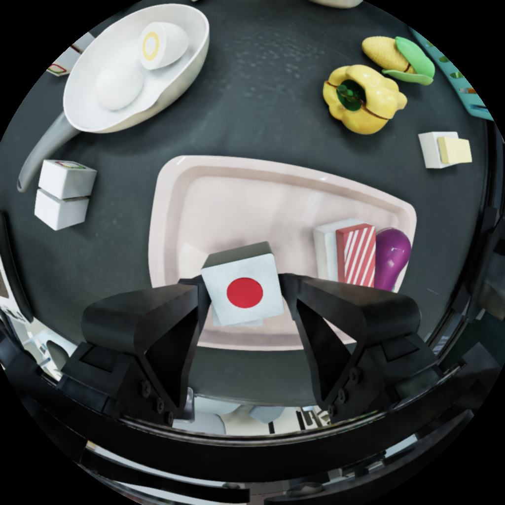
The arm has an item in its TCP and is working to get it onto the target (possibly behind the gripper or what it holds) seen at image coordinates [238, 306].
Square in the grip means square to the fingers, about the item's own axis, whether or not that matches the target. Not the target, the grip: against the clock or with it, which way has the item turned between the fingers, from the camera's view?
against
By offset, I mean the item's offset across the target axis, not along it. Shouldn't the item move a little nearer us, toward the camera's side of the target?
No
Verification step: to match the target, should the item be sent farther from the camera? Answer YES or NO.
YES
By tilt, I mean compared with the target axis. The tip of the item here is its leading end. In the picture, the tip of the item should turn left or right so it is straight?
left
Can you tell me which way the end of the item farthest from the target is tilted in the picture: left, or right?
Left
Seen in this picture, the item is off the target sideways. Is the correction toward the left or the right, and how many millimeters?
Toward the left, 6 mm
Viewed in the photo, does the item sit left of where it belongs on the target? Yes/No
No
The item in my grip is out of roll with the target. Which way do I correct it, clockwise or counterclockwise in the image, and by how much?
Clockwise, by 15.6°.
